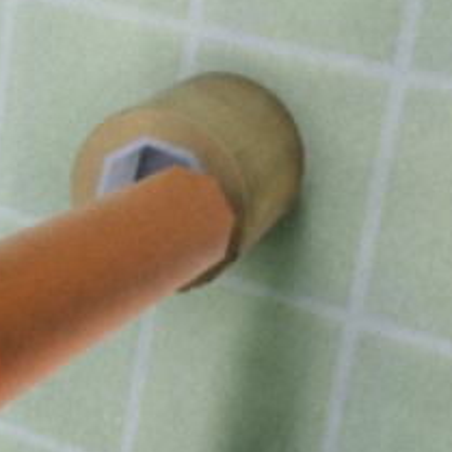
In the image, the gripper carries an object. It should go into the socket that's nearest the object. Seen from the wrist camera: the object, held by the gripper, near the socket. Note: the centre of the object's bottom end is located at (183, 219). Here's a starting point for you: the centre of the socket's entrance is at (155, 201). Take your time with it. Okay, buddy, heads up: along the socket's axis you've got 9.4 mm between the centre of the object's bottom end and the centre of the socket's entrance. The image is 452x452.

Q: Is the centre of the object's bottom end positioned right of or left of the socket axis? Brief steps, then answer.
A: Leading end at (183, 219), socket at (155, 201)
Gap along the axis ≈ 9.4 mm
Pushed straight in, it lands at (203, 203)
Its miss has a component of 48.9 px right
Scale that way ≈ 5.75 px/mm
Offset = 48.9 / 5.75 = 8.5 mm
So: right

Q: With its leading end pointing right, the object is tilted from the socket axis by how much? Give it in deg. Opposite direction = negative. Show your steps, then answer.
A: Leading end at (183, 219)
50 mm back along its center line: (35, 299)
If it were straight, that would be at (36, 334)
The difference has a component of 1.4 px left
At about 7.5 px/mm, that's 1.4 / 7.5 = 0.2 mm
Its rear end leans asin(0.2 / 50) = 0° that way
So: 0

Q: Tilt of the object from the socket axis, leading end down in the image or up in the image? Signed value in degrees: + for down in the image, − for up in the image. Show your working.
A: Leading end at (183, 219)
50 mm back along its center line: (35, 299)
If it were straight, that would be at (36, 334)
The difference has a component of 34.2 px up in the image
At about 7.9 px/mm, that's 34.2 / 7.9 = 4.3 mm
Its rear end leans asin(4.3 / 50) = 5° that way, so its leading end points down in the image
So: 5
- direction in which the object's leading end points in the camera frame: [0.44, -0.05, 0.90]
